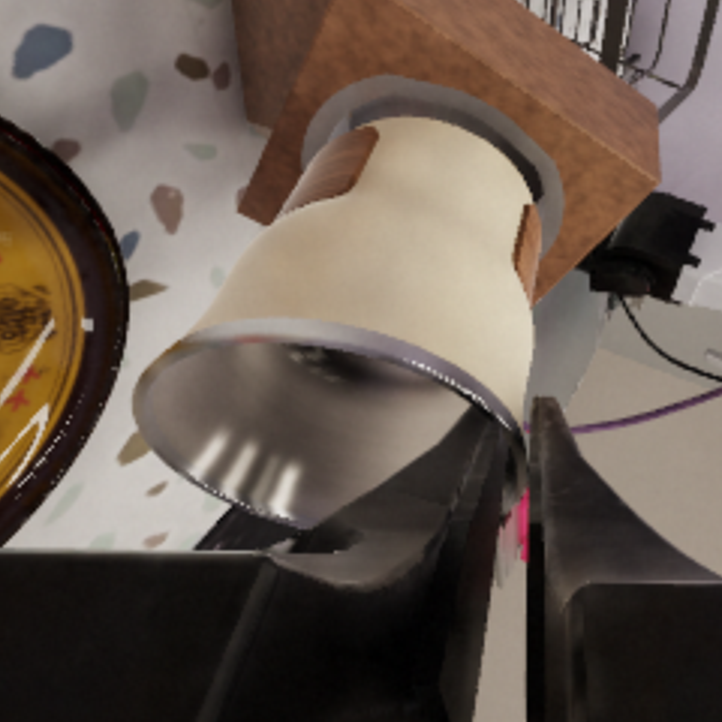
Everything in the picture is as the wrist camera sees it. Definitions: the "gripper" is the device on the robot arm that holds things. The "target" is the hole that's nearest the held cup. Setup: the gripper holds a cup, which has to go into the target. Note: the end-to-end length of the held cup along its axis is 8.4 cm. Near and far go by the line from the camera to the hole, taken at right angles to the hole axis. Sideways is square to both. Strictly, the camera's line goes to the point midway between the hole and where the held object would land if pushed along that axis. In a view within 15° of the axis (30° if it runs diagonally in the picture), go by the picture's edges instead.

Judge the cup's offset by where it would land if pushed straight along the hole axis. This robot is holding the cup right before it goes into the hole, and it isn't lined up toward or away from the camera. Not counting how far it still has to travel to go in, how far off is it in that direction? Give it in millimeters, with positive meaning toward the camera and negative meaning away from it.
+4.1 mm
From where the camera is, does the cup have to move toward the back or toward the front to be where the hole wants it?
back
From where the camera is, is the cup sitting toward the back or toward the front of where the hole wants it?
front
